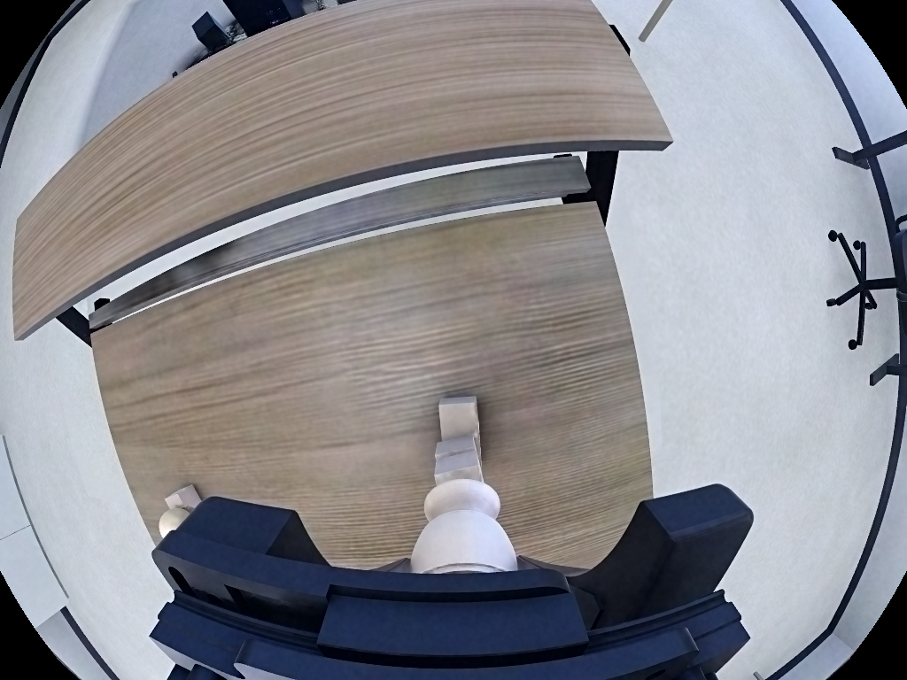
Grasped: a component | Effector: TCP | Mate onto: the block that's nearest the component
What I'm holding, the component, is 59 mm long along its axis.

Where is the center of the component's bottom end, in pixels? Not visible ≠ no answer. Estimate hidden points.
(462, 506)
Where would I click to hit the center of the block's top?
(461, 490)
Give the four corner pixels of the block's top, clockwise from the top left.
(433, 475), (478, 465), (488, 504), (444, 514)
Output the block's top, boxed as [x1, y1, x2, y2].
[433, 465, 488, 514]
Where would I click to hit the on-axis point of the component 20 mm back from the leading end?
(462, 532)
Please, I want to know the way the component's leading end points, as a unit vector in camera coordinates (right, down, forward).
[0.00, -0.29, 0.96]
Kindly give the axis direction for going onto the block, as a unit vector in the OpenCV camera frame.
[0.00, -0.03, 1.00]
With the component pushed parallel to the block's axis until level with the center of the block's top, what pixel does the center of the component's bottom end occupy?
(460, 480)
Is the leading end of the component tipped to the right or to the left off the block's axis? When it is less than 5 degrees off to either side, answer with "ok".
ok
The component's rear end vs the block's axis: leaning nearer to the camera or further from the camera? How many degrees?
15 degrees further
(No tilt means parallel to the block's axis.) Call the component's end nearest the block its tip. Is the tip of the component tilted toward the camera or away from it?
toward
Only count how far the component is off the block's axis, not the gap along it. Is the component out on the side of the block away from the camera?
No
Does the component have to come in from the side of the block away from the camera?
No
